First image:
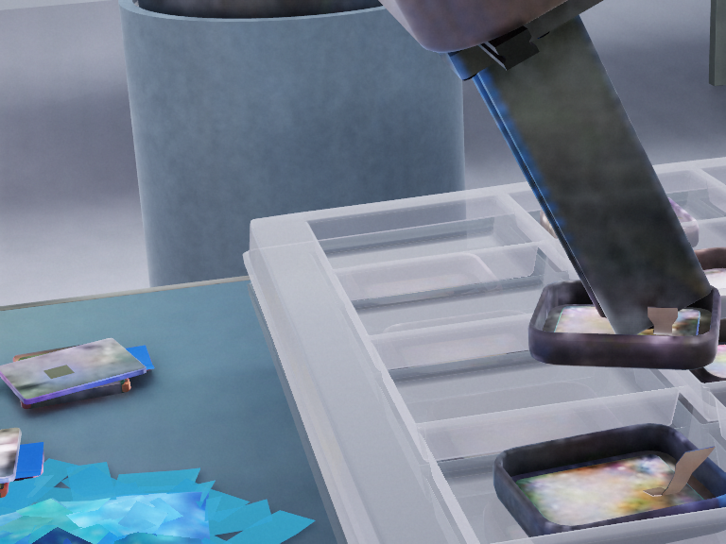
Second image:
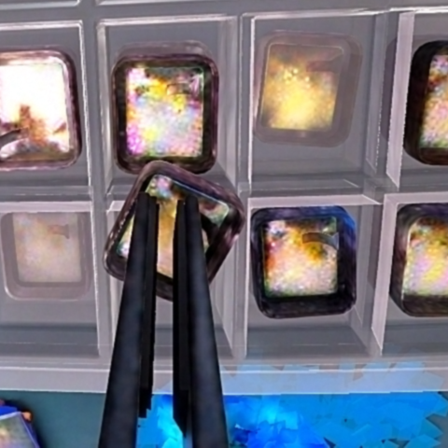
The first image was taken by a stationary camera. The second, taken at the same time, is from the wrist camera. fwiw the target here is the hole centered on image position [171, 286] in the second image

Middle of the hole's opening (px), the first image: (520, 362)
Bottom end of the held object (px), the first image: (626, 340)
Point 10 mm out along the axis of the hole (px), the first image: (520, 326)
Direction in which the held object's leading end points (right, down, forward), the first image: [0.07, 0.94, 0.33]
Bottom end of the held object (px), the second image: (171, 225)
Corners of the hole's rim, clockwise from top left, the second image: (104, 209), (237, 208), (233, 358), (111, 356)
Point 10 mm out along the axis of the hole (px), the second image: (172, 306)
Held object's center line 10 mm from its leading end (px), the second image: (172, 242)
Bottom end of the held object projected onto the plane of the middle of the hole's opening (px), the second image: (171, 221)
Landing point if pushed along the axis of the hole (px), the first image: (626, 348)
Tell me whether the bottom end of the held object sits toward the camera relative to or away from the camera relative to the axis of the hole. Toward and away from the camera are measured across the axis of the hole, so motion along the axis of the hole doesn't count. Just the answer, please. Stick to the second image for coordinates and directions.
Toward
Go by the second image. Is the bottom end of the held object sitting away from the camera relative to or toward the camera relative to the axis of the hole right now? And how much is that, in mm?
27.9 mm toward
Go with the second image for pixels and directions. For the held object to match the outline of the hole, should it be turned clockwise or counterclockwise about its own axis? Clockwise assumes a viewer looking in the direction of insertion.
Counterclockwise
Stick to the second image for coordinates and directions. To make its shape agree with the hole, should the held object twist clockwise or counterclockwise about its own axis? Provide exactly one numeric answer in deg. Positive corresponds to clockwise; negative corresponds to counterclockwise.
-26
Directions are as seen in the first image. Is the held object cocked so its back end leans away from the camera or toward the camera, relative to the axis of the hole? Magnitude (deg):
1° away
